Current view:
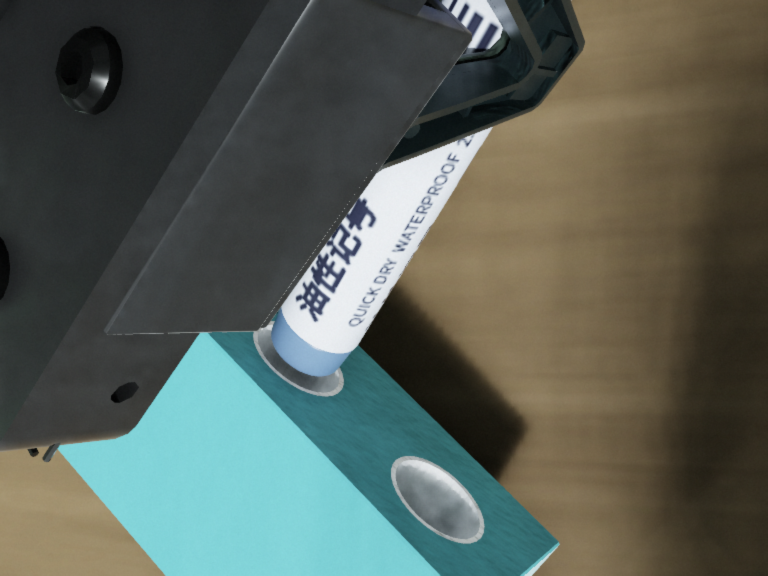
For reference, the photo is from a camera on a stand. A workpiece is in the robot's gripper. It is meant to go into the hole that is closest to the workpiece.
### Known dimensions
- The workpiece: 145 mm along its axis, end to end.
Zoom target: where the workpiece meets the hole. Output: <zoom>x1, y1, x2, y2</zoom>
<zoom>200, 110, 530, 440</zoom>
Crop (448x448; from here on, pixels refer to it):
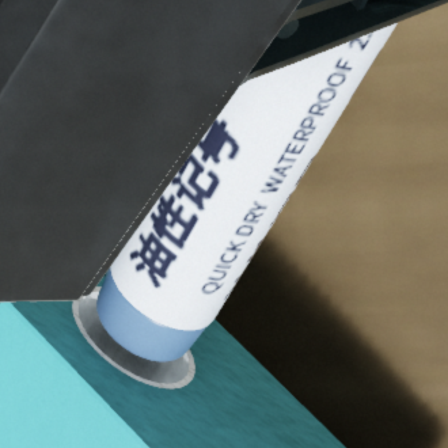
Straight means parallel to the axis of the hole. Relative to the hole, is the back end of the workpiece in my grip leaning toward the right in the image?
No
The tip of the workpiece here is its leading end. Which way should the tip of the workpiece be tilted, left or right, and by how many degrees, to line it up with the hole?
Left, 3 degrees
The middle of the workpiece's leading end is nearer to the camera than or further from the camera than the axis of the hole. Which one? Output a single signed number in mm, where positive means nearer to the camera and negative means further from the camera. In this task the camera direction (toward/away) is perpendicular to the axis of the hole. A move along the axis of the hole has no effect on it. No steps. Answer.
2.1
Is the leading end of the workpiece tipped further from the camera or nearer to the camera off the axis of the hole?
Further
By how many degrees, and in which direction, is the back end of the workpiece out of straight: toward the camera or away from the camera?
9°, toward the camera
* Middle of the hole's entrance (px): (134, 336)
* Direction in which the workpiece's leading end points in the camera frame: [-0.42, 0.71, 0.56]
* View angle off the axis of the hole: 59 degrees
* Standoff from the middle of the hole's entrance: 3.6 mm
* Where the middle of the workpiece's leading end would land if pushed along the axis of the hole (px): (129, 342)
